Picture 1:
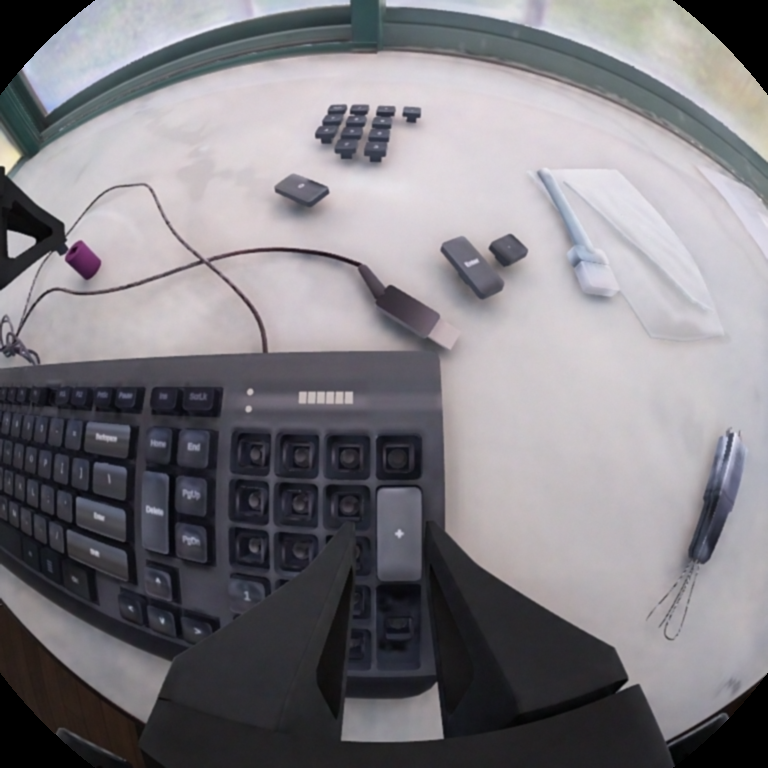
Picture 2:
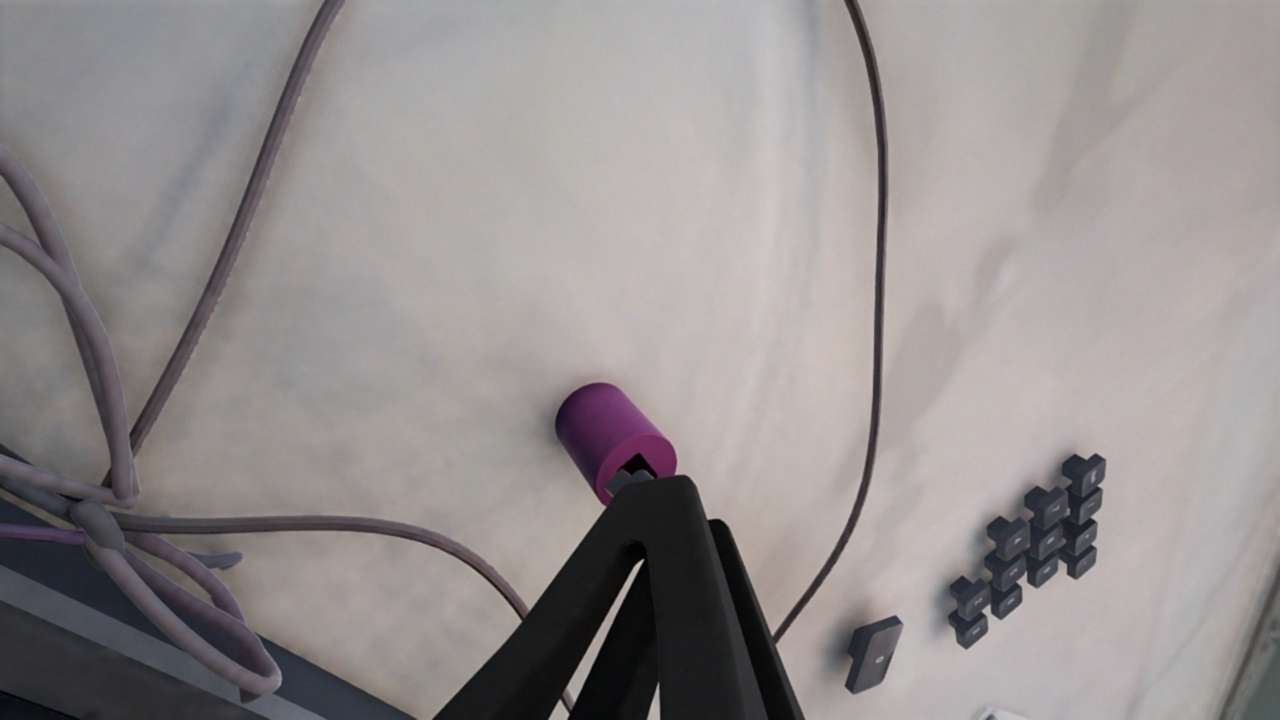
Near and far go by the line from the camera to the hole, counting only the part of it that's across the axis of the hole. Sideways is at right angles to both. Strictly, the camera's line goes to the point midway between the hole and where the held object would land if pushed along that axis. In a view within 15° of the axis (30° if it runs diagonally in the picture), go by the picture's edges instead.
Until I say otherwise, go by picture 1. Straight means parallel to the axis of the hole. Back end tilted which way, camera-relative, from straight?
Away from the camera.

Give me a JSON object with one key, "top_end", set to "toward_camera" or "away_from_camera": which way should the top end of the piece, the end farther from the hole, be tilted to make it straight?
{"top_end": "toward_camera"}

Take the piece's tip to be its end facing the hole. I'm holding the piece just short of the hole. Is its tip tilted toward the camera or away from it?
Toward the camera.

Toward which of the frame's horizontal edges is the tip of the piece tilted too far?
Toward the bottom edge

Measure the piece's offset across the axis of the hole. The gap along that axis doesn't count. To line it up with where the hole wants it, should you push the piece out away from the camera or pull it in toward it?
Pull in

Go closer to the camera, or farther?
Closer.

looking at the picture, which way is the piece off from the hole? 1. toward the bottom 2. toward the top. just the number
1
